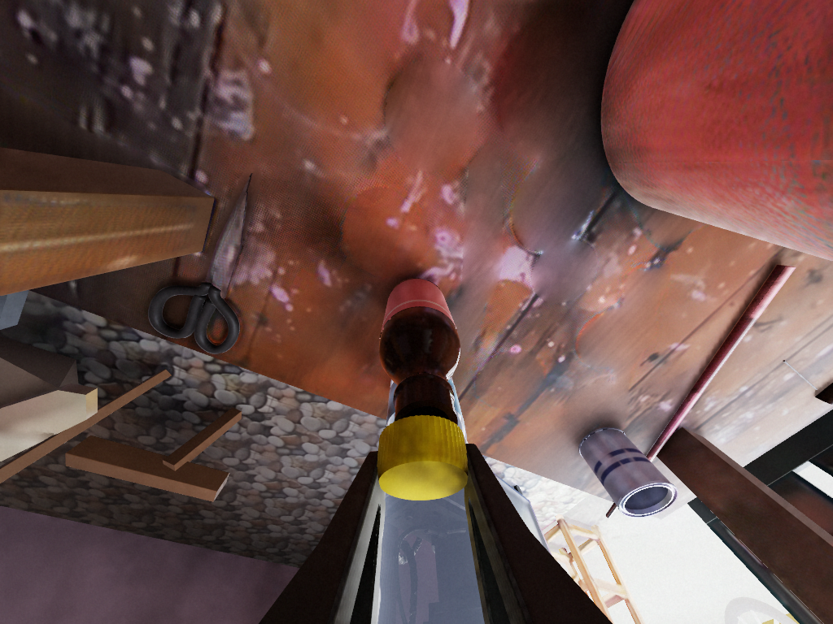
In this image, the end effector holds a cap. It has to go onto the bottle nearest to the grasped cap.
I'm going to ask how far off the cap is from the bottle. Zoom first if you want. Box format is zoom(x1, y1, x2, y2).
zoom(360, 380, 510, 530)
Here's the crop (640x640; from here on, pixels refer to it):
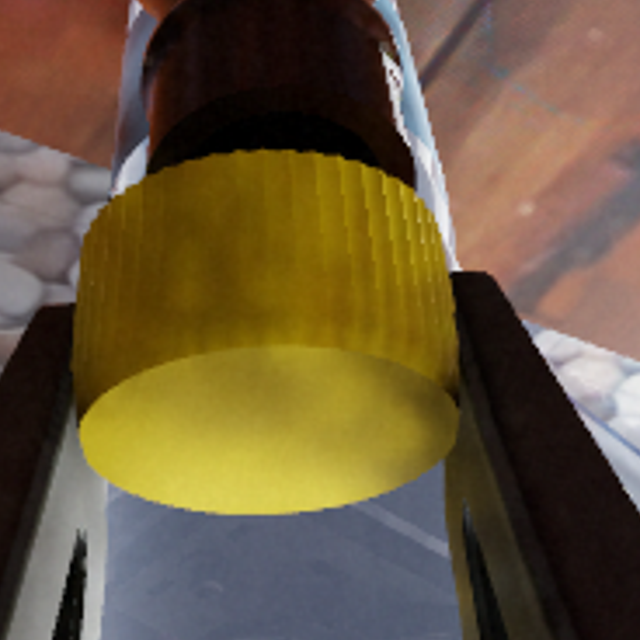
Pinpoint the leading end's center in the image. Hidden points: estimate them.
[261, 255]
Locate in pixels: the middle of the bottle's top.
[280, 190]
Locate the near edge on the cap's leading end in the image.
[252, 149]
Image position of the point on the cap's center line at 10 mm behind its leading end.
[267, 380]
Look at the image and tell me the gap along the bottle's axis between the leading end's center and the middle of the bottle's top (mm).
6.2 mm
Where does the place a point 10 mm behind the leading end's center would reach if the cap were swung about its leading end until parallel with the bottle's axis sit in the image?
[268, 367]
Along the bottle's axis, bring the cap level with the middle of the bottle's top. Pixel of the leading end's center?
[258, 196]
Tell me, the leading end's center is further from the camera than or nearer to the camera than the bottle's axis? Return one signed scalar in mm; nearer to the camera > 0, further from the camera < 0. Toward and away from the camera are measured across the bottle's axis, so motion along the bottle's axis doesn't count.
-0.5
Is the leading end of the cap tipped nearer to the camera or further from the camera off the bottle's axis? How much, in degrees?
nearer, 10.7°
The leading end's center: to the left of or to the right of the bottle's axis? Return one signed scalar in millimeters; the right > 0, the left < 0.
-2.1
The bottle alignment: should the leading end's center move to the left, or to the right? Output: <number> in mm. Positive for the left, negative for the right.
-2.1
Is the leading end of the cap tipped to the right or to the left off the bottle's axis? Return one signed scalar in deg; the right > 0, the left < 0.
0.9
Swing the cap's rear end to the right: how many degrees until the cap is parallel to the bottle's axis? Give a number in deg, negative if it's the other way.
0.9
